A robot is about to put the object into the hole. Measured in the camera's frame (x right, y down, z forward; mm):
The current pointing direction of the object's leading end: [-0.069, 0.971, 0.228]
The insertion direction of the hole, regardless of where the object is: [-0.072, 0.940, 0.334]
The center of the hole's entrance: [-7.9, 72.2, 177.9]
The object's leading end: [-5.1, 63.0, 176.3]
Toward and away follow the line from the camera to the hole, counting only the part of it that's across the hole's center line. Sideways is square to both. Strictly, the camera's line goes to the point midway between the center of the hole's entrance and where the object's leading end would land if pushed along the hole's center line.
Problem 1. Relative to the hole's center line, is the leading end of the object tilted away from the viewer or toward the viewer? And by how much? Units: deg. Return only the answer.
6° toward
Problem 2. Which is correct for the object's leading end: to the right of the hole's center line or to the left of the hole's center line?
Right
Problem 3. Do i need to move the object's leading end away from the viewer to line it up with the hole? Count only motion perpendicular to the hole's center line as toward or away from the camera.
No
